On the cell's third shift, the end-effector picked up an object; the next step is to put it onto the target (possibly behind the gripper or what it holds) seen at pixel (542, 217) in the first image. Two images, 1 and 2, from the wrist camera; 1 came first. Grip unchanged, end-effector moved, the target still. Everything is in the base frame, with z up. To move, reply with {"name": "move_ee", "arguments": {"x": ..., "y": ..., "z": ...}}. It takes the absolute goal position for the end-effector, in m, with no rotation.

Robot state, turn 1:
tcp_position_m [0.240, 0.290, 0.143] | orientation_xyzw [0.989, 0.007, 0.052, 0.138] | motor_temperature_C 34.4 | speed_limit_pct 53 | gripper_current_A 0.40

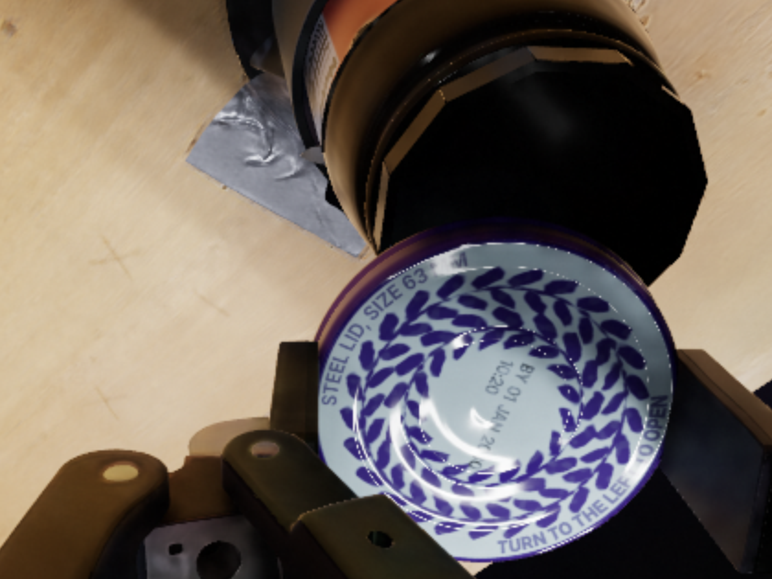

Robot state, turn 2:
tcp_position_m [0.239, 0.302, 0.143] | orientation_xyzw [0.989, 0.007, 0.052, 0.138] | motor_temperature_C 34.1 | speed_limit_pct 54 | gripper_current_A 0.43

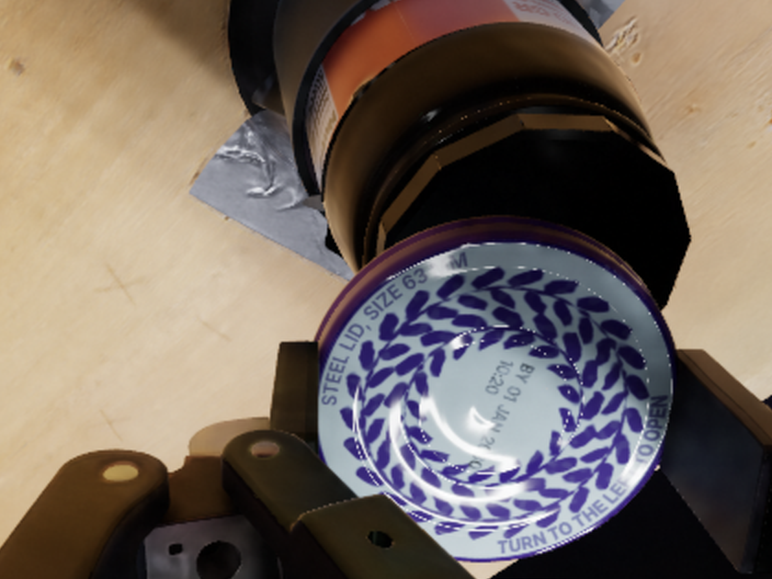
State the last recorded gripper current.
0.43 A

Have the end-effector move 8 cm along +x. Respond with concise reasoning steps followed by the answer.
Now at [0.239, 0.302, 0.143]
Move by [0.080, 0.000, 0.000]
x: 0.239 + 0.080 = 0.319
y: 0.302 + 0.000 = 0.302
z: 0.143 + 0.000 = 0.143
Final answer: {"name": "move_ee", "arguments": {"x": 0.319, "y": 0.302, "z": 0.143}}

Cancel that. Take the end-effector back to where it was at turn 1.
{"name": "move_ee", "arguments": {"x": 0.240, "y": 0.290, "z": 0.143}}
